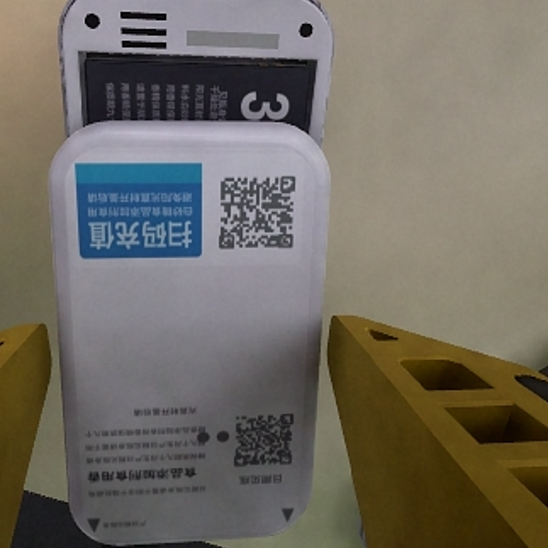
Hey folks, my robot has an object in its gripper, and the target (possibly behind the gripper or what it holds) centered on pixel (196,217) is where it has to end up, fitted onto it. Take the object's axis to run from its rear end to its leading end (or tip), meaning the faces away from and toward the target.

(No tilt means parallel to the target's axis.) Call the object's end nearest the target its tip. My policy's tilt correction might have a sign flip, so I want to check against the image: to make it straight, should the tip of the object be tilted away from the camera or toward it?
The tip should be tilted toward the camera.

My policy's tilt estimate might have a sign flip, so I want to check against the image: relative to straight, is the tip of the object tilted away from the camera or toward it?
The tip is tilted away from the camera.

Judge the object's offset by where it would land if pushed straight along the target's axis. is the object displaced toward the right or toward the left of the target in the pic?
toward the left

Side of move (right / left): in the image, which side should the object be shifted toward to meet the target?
Right

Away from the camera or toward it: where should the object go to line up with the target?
Toward it

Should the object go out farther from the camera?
No
